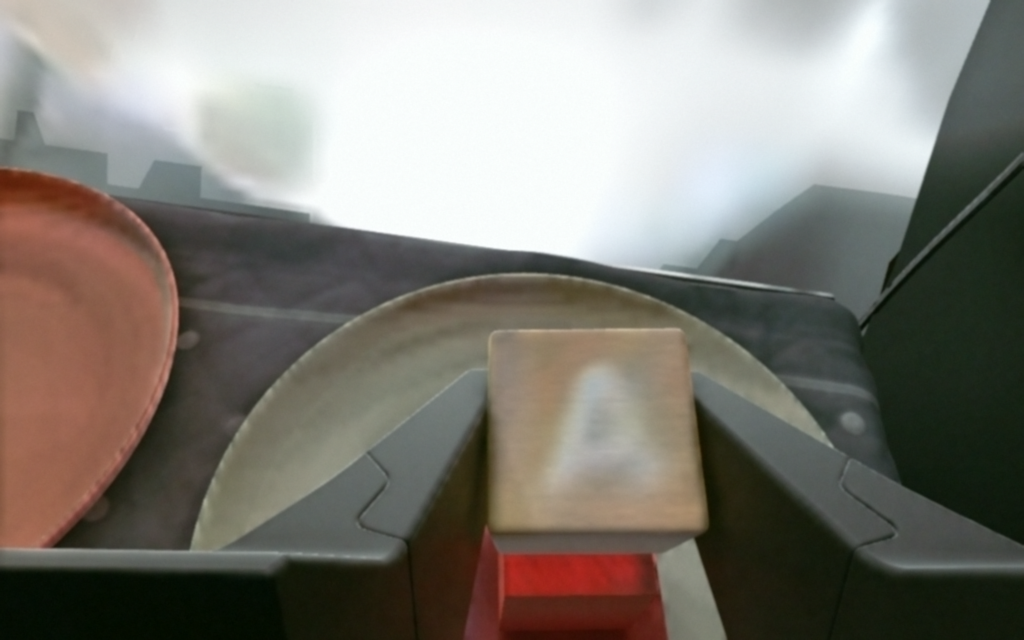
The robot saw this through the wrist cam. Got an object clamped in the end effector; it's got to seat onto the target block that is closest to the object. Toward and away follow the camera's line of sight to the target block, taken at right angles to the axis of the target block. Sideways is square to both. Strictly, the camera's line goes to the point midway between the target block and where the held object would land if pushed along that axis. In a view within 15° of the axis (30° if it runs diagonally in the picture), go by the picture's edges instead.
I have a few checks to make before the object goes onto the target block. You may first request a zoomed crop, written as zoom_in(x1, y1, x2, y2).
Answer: zoom_in(360, 230, 770, 640)
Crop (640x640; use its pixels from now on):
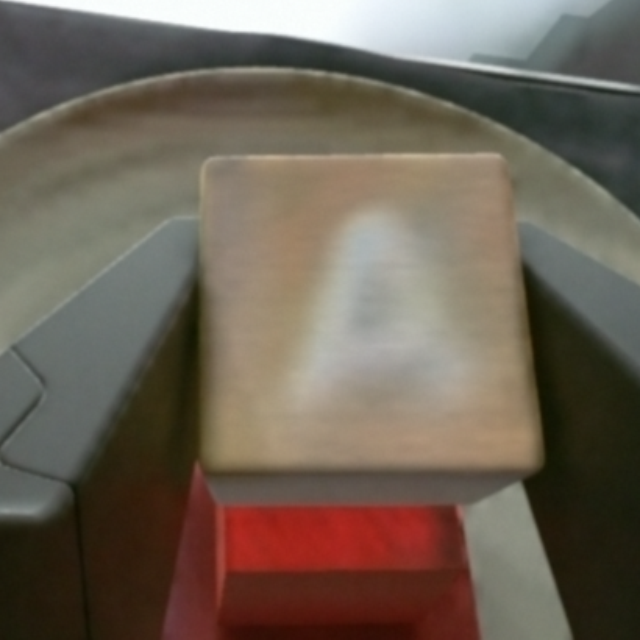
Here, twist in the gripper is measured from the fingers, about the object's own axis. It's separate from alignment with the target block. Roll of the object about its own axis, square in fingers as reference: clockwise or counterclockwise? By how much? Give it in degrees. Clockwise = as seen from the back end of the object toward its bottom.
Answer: counterclockwise, 1.0 degrees
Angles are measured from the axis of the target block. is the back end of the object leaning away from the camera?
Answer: no
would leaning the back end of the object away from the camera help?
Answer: yes
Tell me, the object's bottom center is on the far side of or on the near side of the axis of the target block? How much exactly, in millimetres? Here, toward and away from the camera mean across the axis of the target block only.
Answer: far side, 0.1 mm
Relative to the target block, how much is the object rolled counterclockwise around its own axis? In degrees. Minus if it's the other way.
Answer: -1.2
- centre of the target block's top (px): (336, 450)
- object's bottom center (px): (340, 371)
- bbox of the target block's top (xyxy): [220, 345, 467, 572]
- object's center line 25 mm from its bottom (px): (359, 313)
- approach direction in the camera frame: [-0.06, 0.60, 0.80]
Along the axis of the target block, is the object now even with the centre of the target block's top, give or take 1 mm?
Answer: no
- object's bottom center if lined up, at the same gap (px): (363, 381)
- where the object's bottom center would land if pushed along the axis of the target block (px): (317, 442)
